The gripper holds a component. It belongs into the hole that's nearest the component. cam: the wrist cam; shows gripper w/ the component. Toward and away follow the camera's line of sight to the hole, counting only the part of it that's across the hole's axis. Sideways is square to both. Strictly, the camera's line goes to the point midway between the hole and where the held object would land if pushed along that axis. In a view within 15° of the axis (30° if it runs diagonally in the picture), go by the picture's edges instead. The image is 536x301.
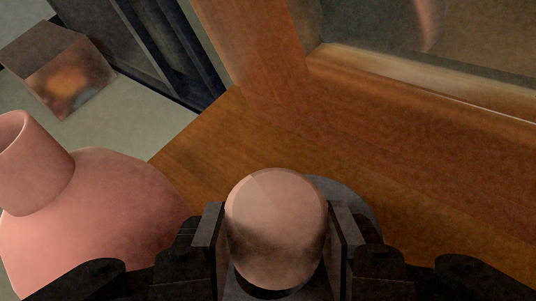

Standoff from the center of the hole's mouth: 8.3 mm
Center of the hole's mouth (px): x=276, y=256
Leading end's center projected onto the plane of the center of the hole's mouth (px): x=283, y=255
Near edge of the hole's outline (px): x=298, y=290
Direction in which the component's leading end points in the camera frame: [0.01, 0.57, 0.82]
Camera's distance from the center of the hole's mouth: 17.7 cm
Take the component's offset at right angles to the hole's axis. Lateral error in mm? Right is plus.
2.5 mm
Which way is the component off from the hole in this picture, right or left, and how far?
Right, 2.5 mm
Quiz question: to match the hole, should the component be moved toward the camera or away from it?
Away from it
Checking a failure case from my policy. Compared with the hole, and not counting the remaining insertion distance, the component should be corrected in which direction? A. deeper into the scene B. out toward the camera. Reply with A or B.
A
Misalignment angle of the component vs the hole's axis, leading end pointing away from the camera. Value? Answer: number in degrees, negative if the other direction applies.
19
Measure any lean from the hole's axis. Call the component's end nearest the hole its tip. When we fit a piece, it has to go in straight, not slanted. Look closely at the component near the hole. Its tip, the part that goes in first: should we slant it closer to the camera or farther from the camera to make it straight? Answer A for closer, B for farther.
A
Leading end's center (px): x=275, y=243
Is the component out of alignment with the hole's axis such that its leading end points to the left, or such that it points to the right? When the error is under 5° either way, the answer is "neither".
Left
